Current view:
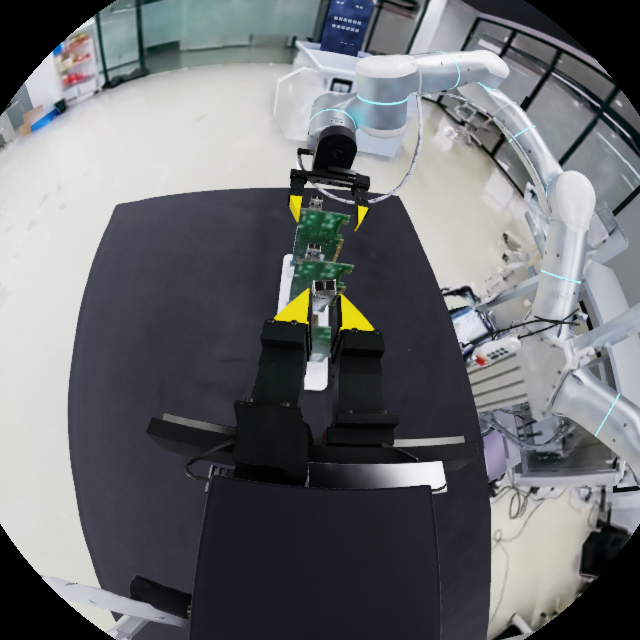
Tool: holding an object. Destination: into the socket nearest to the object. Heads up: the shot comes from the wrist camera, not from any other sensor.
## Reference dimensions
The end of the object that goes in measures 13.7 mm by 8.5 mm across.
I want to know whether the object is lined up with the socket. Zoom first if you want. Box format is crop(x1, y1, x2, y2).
crop(270, 250, 370, 350)
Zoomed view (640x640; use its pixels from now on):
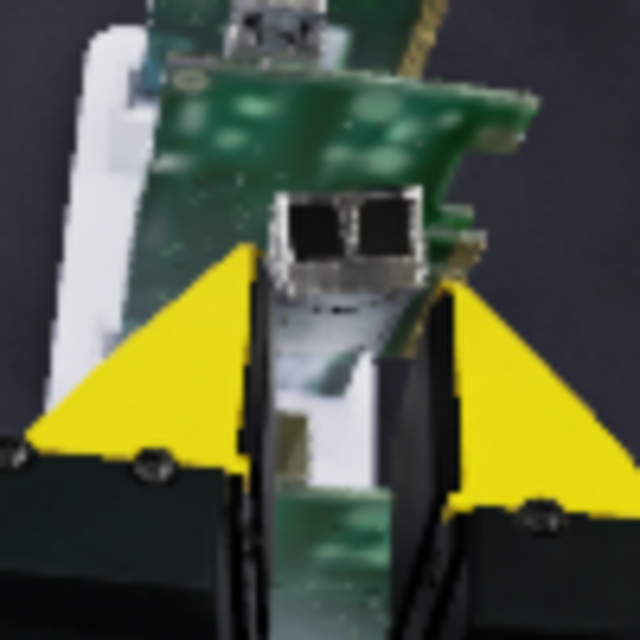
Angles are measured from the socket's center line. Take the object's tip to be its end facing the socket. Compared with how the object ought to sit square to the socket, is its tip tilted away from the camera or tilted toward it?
Away from the camera
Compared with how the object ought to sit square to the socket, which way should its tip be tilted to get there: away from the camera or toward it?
Toward it
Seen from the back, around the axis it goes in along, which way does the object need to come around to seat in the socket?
Clockwise
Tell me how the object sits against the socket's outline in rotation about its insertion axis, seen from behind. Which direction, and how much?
Counterclockwise, 7 degrees
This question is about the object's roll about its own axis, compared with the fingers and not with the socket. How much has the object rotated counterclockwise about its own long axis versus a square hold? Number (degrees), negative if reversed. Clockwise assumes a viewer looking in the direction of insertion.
10
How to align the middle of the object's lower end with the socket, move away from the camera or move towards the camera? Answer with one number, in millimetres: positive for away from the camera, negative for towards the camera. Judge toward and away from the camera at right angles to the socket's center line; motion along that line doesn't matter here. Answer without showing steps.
-1
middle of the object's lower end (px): (319, 332)
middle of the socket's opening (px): (260, 441)
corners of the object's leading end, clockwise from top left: (262, 303), (370, 296), (375, 361), (267, 369)
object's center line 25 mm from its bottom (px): (330, 296)
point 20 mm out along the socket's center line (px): (283, 379)
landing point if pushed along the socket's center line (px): (276, 441)
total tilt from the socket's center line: 20°
